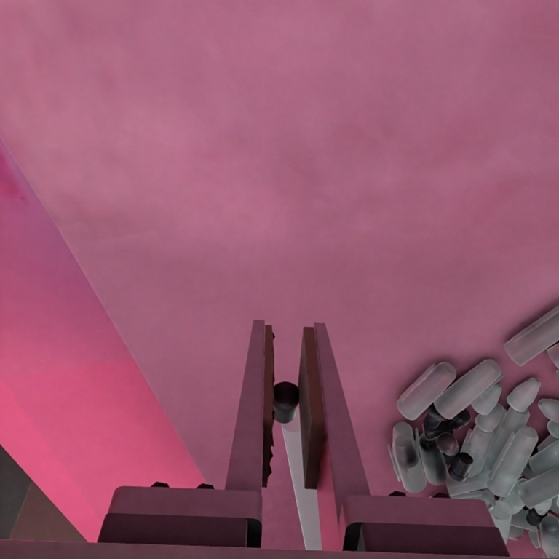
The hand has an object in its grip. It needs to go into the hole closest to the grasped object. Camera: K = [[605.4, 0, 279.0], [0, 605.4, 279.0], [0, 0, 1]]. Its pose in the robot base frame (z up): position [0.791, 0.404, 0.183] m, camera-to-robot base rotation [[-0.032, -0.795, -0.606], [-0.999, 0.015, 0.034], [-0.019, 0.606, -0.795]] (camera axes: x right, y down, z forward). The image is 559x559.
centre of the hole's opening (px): [296, 419]
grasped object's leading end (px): [283, 413]
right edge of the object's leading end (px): [295, 411]
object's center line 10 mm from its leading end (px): [285, 395]
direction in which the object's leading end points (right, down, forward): [-0.04, 0.68, 0.74]
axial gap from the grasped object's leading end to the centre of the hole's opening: 3.0 mm
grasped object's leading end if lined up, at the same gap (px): [295, 413]
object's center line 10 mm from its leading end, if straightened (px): [279, 390]
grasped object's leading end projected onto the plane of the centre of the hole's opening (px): [285, 419]
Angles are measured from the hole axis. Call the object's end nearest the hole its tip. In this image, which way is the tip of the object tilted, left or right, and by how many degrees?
Left, 8 degrees
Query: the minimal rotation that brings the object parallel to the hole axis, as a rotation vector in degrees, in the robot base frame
[-1, 12, 10]
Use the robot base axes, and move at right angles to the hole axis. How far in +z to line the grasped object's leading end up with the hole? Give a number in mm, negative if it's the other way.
0.3
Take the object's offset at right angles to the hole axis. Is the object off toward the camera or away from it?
away
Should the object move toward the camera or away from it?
toward
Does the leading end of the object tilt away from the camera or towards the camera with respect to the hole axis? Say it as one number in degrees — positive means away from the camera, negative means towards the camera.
13
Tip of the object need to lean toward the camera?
Yes
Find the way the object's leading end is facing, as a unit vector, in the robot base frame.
[-0.98, 0.08, -0.17]
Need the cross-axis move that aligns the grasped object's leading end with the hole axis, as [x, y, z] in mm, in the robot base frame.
[0.4, -3.5, 0.3]
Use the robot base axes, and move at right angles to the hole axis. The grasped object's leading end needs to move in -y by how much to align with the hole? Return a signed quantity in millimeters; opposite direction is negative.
3.5
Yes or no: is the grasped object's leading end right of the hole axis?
no
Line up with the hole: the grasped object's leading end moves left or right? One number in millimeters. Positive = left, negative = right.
-3.4
